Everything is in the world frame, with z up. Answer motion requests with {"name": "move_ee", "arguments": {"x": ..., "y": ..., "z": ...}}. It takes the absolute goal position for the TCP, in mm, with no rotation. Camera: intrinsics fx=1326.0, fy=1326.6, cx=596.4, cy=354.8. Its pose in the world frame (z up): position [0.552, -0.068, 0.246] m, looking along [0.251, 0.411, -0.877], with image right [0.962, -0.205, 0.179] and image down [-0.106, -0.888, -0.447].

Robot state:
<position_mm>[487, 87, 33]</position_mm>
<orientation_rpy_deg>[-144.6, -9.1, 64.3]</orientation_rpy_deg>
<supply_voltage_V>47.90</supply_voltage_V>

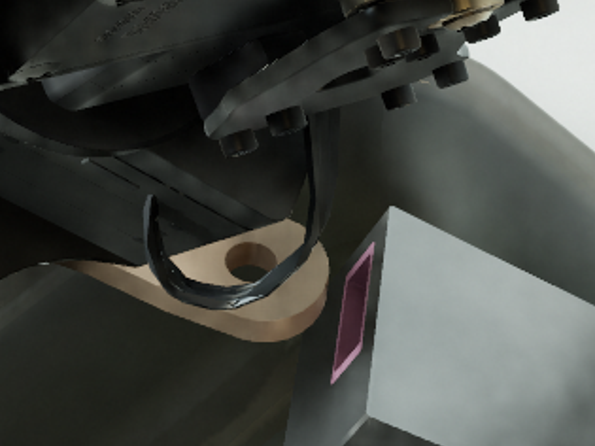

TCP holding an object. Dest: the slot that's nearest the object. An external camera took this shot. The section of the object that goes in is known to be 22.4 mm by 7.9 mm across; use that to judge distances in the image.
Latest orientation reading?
[-144.6, -9.1, 64.3]

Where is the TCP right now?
[487, 87, 33]

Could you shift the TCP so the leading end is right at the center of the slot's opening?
{"name": "move_ee", "arguments": {"x": 492, "y": 87, "z": 26}}
